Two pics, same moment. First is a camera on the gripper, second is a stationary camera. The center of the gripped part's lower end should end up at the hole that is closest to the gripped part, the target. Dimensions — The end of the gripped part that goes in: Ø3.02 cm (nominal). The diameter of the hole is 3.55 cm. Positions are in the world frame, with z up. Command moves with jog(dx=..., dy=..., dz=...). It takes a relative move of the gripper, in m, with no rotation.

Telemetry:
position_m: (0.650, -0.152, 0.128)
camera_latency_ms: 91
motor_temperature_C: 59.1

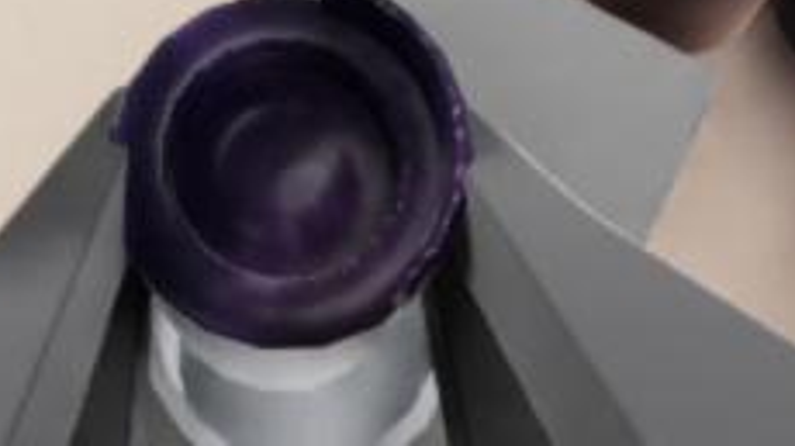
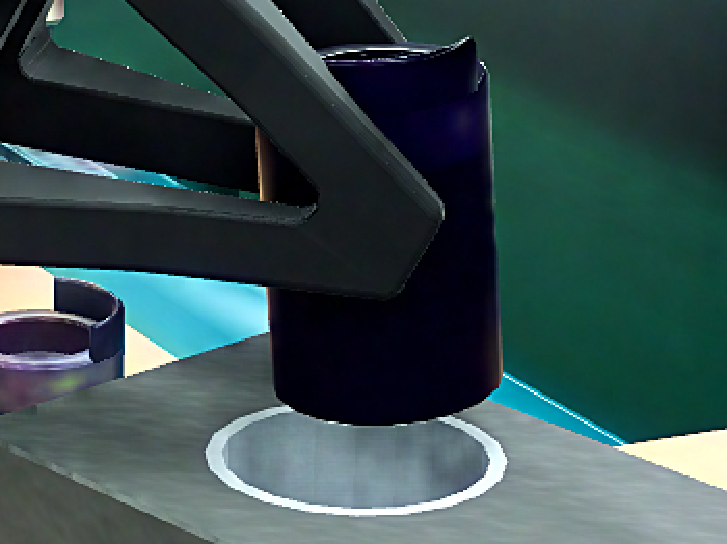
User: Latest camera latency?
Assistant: 91 ms

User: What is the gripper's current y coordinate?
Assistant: -0.152

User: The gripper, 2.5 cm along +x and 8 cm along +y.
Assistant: jog(dx=0.025, dy=0.080, dz=0.000)
